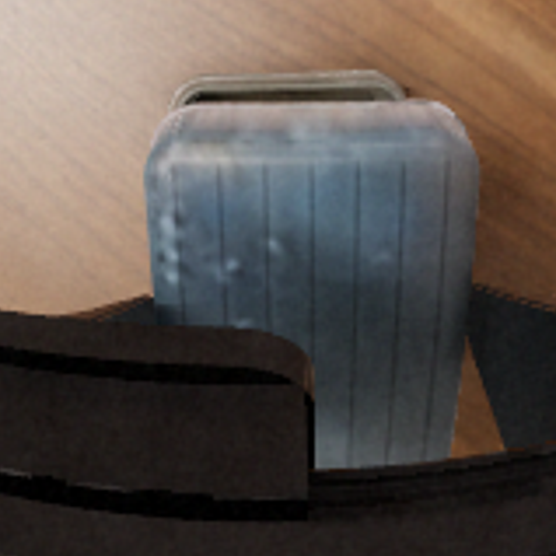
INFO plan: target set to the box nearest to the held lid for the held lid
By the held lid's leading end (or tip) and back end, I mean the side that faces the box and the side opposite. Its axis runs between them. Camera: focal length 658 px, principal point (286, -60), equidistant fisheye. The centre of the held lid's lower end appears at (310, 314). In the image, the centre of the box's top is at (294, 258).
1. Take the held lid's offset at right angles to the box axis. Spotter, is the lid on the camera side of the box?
No

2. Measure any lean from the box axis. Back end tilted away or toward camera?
away

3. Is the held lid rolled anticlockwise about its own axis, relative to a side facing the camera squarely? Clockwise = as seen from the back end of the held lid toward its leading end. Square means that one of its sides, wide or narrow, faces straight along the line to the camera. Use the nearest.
no

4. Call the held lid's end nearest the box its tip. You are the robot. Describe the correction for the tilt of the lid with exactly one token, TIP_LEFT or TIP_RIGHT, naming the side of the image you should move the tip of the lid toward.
TIP_LEFT

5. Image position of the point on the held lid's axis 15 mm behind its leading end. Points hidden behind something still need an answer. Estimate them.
(312, 345)

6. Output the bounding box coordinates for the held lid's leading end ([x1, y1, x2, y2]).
[149, 96, 468, 463]

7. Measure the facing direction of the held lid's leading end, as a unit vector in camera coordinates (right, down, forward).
[0.01, 0.01, 1.00]

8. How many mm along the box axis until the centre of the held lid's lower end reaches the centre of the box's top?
Unclear from this far: about 29 to 52 mm. A closer look would help.

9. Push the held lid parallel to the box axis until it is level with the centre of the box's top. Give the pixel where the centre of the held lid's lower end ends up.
(296, 270)
